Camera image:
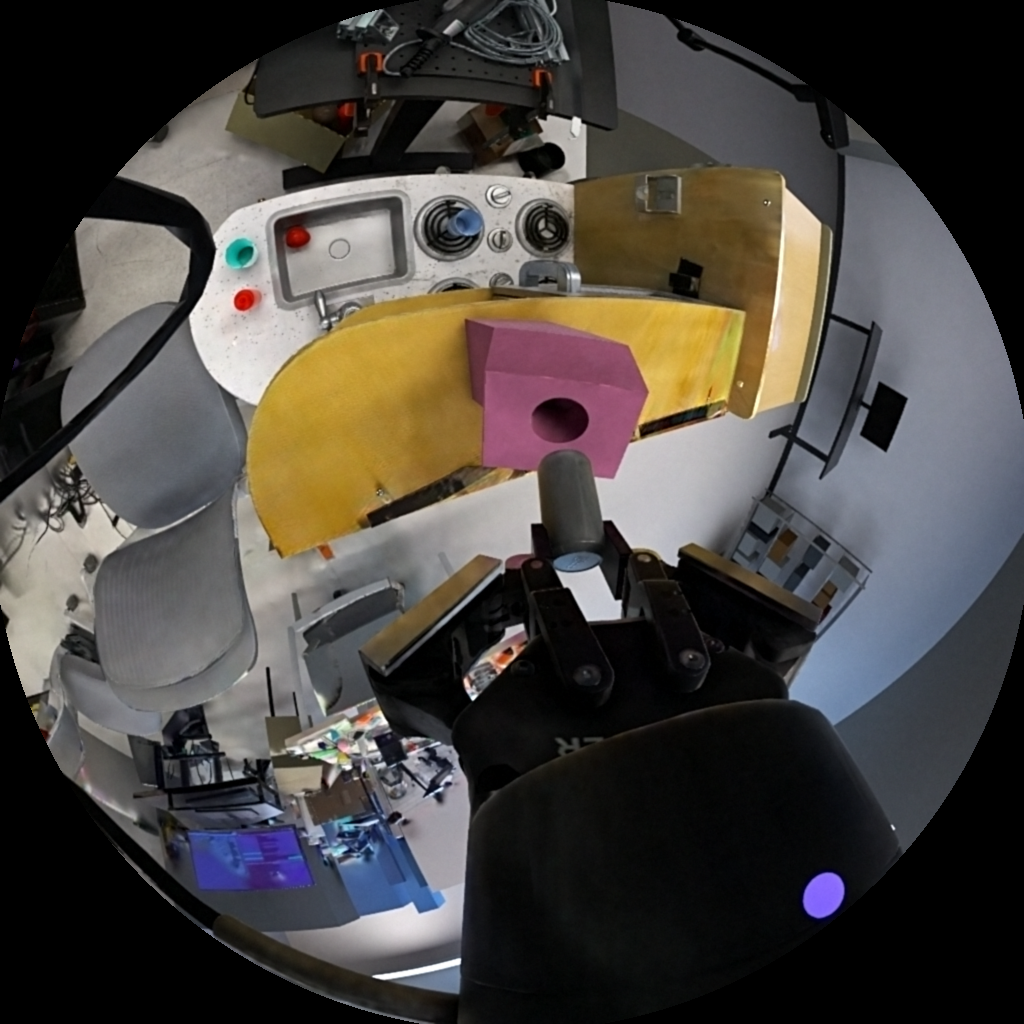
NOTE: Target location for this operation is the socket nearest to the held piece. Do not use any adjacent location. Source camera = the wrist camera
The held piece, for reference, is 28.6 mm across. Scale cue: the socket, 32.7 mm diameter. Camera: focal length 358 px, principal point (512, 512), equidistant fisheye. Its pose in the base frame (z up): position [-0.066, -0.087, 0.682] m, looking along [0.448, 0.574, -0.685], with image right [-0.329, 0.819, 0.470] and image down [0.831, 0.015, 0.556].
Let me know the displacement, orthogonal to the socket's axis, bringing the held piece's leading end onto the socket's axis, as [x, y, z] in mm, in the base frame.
[-6.1, -5.1, 0.7]

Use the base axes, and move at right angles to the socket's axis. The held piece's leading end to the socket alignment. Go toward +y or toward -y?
-y

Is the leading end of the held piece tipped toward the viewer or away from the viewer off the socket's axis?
toward

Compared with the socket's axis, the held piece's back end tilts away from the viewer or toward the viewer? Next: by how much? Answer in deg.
6 degrees away

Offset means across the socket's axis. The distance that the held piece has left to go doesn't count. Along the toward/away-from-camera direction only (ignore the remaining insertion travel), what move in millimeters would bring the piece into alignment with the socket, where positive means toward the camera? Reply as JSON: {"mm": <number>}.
{"mm": 7.9}

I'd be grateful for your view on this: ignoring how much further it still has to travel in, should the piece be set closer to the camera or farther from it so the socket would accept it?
closer

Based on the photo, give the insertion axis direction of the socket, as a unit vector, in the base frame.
[-0.41, 0.38, -0.83]

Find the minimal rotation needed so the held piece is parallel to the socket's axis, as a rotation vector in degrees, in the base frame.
[6, -2, -4]

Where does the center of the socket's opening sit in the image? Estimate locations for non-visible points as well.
(559, 421)

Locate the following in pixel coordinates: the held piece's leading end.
(564, 466)

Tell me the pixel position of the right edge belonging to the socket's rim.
(588, 419)

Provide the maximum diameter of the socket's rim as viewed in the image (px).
58

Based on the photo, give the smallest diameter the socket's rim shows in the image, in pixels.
45

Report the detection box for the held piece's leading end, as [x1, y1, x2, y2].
[537, 448, 590, 481]

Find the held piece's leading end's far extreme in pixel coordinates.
(564, 481)

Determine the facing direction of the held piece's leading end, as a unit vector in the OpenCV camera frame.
[-0.03, -0.85, 0.52]

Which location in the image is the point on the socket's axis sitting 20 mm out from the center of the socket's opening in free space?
(561, 445)

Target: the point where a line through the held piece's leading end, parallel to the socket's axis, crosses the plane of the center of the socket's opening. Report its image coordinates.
(561, 432)
